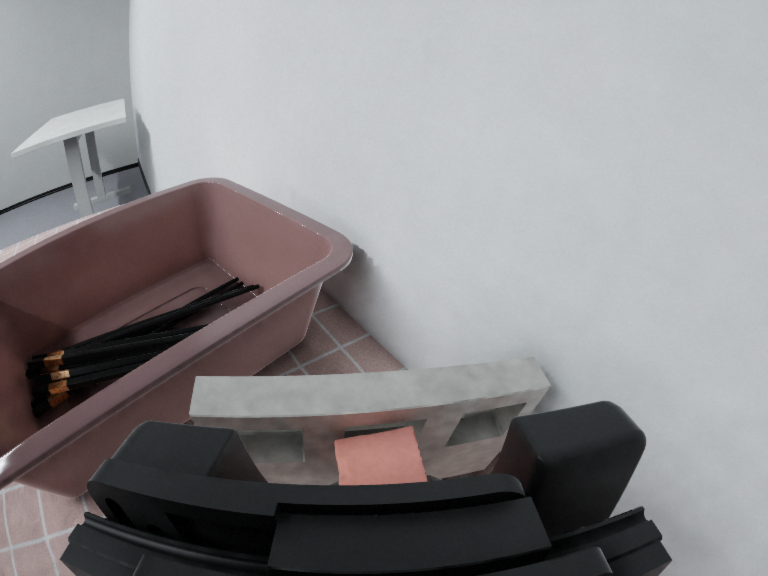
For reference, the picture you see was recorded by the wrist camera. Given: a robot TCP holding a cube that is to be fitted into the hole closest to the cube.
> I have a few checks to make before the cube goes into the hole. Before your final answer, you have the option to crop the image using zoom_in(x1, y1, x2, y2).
zoom_in(320, 360, 500, 540)
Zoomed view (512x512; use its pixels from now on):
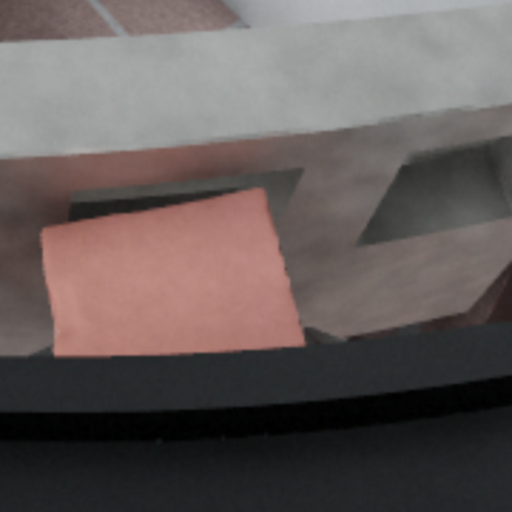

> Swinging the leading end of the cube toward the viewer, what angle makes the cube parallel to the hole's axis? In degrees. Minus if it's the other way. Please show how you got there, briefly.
Leading end at [161, 252]
10 mm back along its center line: [172, 306]
If it were straight, that would be at [173, 307]
The difference has a component of 1.1 px toward the viewer
At about 2.32 px/mm, that's 1.1 / 2.32 = 0.5 mm
Its back end leans asin(0.5 / 10) = 3° that way, so its leading end points away from the viewer
Final answer: +3

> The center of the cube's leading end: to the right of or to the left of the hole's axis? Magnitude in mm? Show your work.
Leading end at [161, 252], hole at [176, 231]
Gap along the axis ≈ 3.3 mm
Pushed straight in, it lands at [158, 234]
Its miss has a component of 18.7 px to the left
Scale that way ≈ 6.22 px/mm
Offset = 18.7 / 6.22 = 3.0 mm
Final answer: 3.0 mm left

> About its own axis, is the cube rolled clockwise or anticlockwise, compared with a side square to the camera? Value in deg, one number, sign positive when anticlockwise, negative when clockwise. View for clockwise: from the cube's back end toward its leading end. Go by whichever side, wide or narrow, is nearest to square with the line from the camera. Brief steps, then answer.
Across its leading end, its midline runs from [57, 269] to [265, 231]
Square to the camera, that would run from [57, 269] to [265, 232]
So it's rolled about 1° anticlockwise
Final answer: +1

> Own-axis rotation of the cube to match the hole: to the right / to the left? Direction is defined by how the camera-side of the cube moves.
right

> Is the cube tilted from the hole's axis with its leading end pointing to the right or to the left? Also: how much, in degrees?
1° right

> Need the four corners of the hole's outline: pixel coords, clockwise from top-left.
[71, 190], [305, 167], [261, 261], [61, 283]

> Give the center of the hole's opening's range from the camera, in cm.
16.6 cm

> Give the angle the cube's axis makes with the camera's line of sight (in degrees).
62

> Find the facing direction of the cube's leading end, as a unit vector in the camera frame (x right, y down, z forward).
[-0.17, -0.58, 0.80]

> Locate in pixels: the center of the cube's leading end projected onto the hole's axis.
[180, 248]
